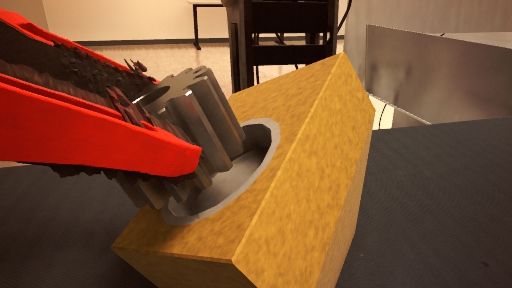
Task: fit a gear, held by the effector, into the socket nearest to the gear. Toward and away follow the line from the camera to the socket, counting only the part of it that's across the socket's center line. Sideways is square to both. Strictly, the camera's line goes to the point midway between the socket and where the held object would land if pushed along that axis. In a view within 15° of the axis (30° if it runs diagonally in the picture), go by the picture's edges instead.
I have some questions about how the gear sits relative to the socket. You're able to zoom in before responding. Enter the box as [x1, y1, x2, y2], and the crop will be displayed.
[80, 40, 310, 270]
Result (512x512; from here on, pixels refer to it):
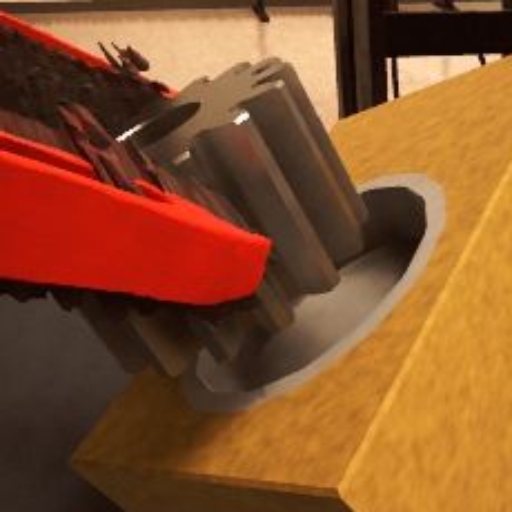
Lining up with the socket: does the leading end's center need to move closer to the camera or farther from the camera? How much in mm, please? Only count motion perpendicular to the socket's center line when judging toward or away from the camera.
0.9 mm farther
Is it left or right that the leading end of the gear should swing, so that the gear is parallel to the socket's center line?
right
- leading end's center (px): (242, 278)
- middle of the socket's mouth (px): (308, 280)
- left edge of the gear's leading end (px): (115, 359)
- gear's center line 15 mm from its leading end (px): (190, 195)
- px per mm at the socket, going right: 6.4
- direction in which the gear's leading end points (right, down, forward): [0.41, 0.80, 0.44]
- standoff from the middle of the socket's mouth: 7.7 mm
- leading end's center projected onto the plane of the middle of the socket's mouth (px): (274, 313)
